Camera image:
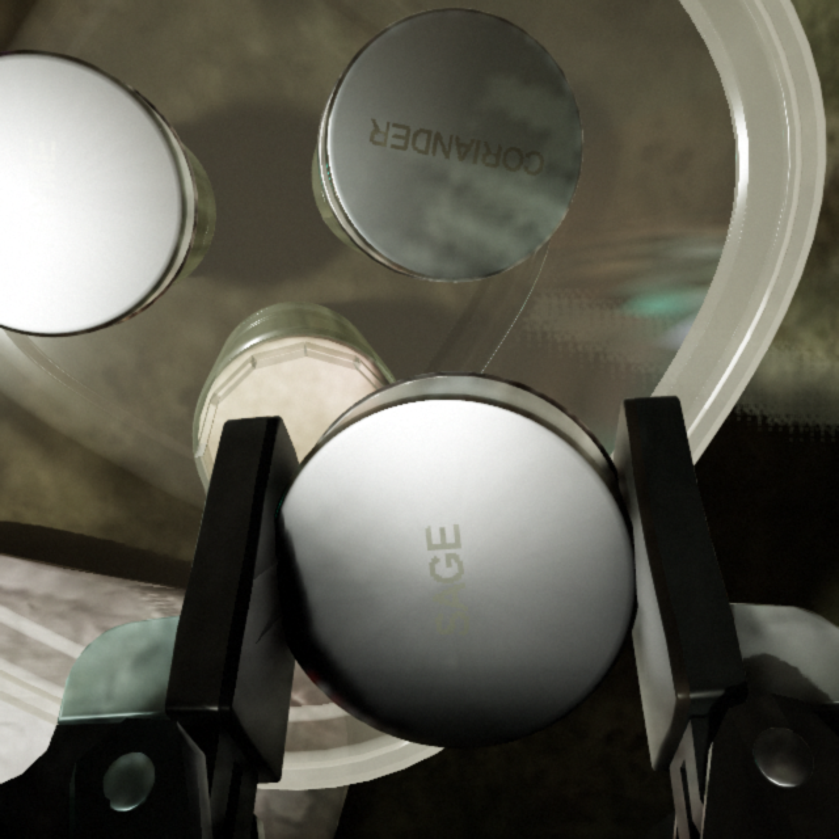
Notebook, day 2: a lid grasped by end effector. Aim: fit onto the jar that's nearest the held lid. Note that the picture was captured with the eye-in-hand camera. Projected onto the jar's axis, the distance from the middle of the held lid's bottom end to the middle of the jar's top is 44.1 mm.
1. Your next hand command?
Swing the lid's back end 15° to the right and 6° away from the viewer, pivoting on its leading end. Move the lid 17.3 mm to the left and 6.6 mm toward the viewer. Then guide it straight on.
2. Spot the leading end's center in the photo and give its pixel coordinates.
(458, 539)
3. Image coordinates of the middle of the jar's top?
(305, 455)
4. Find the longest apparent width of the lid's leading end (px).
344 px
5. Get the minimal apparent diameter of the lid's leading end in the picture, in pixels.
324 px
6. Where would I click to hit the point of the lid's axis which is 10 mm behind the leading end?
(451, 567)
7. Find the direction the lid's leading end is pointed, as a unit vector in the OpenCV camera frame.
[0.12, -0.19, 0.97]
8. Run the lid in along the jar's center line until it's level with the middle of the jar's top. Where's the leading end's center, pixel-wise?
(410, 457)
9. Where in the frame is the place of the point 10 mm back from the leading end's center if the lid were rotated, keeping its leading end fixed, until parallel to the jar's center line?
(474, 567)
